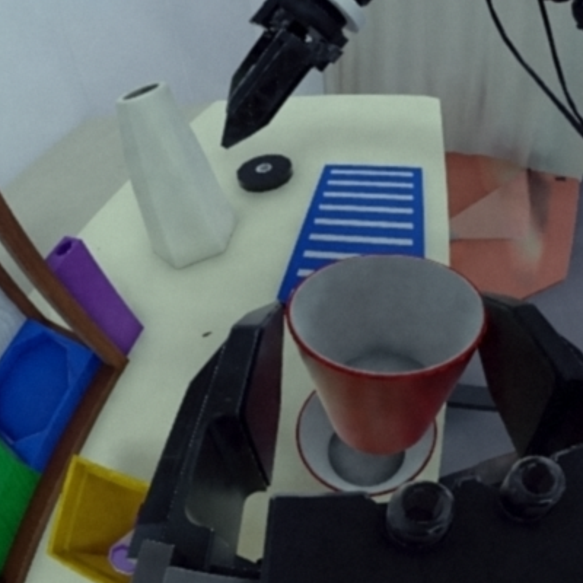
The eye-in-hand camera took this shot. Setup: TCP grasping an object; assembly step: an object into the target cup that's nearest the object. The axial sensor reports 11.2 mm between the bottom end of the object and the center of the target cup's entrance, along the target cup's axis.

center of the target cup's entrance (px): (366, 429)
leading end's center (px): (381, 413)
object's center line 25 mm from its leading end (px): (384, 366)
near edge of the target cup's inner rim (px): (362, 492)
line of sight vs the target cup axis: 16.7°
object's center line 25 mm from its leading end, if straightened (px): (383, 385)
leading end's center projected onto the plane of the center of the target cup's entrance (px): (380, 422)
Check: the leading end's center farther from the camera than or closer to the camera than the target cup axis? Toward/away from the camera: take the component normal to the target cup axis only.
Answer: farther
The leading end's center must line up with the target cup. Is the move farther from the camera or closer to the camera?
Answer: closer
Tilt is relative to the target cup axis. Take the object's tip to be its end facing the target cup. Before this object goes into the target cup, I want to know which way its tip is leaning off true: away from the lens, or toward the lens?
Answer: Toward the lens
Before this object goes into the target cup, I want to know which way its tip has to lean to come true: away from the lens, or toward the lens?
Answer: Away from the lens
